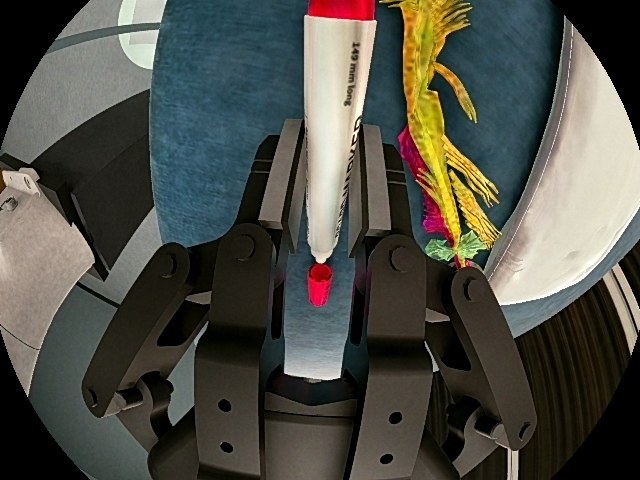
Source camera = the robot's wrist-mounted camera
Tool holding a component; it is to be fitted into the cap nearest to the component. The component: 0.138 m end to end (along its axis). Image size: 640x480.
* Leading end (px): (320, 263)
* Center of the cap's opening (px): (319, 272)
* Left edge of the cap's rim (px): (310, 271)
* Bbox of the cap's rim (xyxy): [310, 265, 329, 280]
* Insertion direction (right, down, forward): [-0.04, 0.68, 0.73]
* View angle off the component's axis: 23°
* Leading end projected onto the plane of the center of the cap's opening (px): (319, 275)
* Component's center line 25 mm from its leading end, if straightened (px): (322, 235)
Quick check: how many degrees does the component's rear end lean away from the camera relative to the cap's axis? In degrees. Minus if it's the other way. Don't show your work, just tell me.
-14
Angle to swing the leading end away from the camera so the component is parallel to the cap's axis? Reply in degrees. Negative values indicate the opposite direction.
-14
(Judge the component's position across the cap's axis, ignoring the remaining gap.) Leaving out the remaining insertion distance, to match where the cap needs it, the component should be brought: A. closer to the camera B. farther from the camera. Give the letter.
B
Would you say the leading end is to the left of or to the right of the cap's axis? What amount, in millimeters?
0.1 mm left
